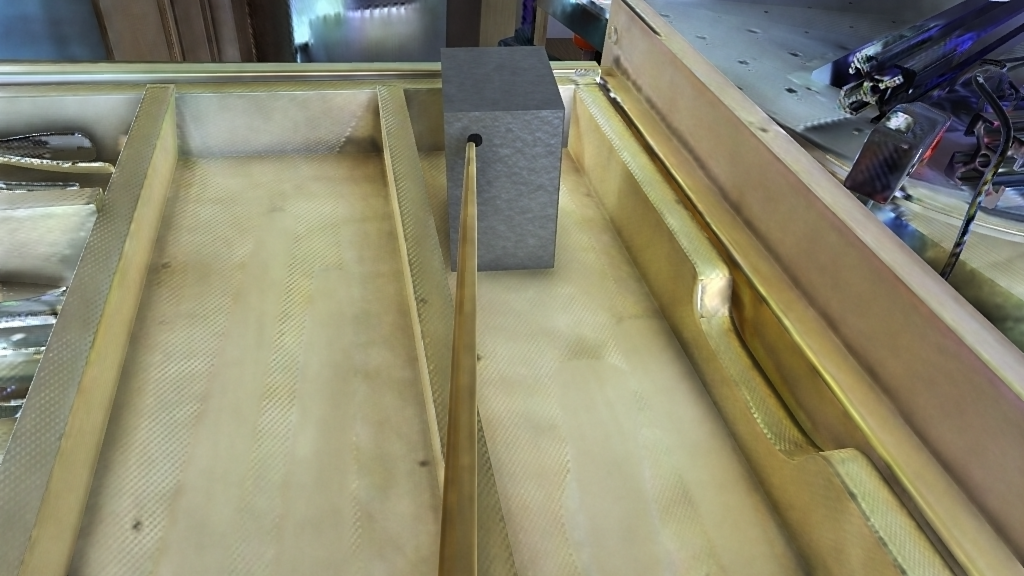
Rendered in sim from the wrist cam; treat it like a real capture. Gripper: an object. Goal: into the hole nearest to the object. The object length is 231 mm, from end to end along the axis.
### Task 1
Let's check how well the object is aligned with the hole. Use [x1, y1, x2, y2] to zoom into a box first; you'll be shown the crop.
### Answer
[420, 100, 520, 200]
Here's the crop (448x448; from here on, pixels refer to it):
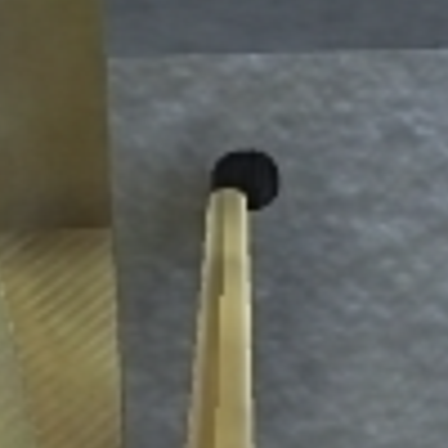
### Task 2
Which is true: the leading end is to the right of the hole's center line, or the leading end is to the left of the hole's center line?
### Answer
Left
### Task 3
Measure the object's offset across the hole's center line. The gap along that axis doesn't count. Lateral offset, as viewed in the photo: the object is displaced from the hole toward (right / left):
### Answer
Left
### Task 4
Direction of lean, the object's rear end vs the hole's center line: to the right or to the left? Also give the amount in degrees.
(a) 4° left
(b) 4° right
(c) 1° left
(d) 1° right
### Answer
a
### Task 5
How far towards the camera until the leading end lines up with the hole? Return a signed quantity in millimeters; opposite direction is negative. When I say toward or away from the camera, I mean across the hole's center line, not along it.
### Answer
-0.5
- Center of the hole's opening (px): [245, 181]
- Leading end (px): [228, 205]
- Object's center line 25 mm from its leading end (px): [222, 386]
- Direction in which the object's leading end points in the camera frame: [-0.03, -0.65, 0.76]
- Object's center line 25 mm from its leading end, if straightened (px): [245, 381]
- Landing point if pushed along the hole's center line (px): [225, 177]
